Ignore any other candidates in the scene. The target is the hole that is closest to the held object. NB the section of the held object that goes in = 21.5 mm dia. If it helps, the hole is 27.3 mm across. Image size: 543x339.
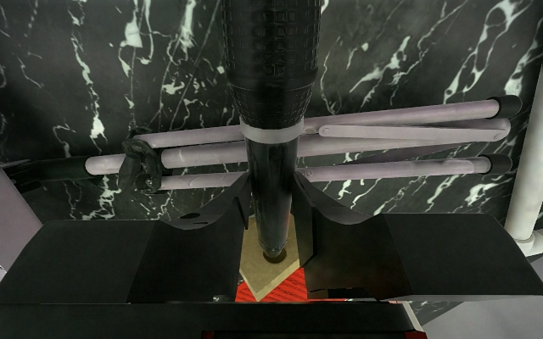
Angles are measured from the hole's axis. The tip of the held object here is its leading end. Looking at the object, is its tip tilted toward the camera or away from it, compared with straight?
toward

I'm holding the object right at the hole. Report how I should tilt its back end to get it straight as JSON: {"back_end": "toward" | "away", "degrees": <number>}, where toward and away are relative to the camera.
{"back_end": "toward", "degrees": 4}
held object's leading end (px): (272, 250)
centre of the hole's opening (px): (274, 250)
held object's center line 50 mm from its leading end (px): (272, 223)
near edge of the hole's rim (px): (274, 263)

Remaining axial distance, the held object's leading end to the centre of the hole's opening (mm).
Can't tell exactly at this size: about 0 to 18 mm. A closer look would help.
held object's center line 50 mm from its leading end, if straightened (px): (272, 227)
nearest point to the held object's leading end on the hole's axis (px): (274, 250)
